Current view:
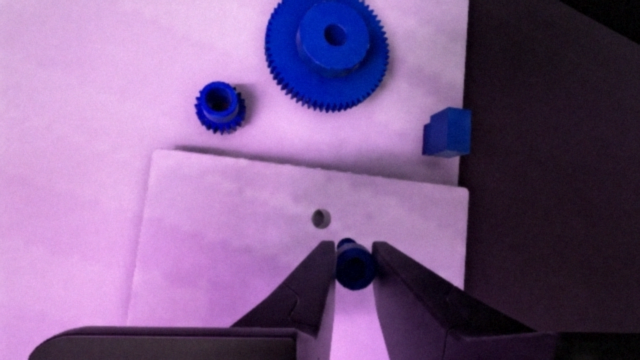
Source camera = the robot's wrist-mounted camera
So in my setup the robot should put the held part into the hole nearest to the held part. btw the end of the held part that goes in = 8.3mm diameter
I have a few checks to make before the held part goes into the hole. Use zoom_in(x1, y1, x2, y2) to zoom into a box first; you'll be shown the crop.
zoom_in(280, 170, 420, 310)
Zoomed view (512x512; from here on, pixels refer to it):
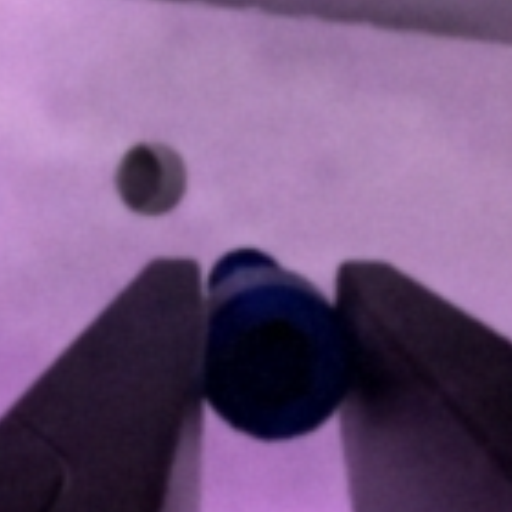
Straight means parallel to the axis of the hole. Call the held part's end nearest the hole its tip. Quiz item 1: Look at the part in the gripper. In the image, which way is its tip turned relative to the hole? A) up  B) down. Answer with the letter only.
A
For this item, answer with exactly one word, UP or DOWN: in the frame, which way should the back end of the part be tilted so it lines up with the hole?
UP
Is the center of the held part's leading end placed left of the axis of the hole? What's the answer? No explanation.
no
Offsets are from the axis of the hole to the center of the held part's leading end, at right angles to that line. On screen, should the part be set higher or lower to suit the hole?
higher
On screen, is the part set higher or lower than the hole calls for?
lower
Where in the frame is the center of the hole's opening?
(152, 178)
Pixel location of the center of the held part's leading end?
(245, 287)
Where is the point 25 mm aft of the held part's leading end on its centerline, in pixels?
(268, 350)
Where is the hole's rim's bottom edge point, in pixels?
(152, 215)
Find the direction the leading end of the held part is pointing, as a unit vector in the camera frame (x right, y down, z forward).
[0.00, -0.01, 1.00]
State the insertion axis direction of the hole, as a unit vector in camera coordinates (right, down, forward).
[-0.21, 0.08, 0.97]
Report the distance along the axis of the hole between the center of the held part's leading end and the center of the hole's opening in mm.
Hard to tell when looking along the axis: probably 18 to 35 mm. A look from the side would help.
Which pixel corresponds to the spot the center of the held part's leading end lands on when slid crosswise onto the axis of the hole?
(209, 185)
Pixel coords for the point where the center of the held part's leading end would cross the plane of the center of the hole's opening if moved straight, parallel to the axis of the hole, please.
(182, 262)
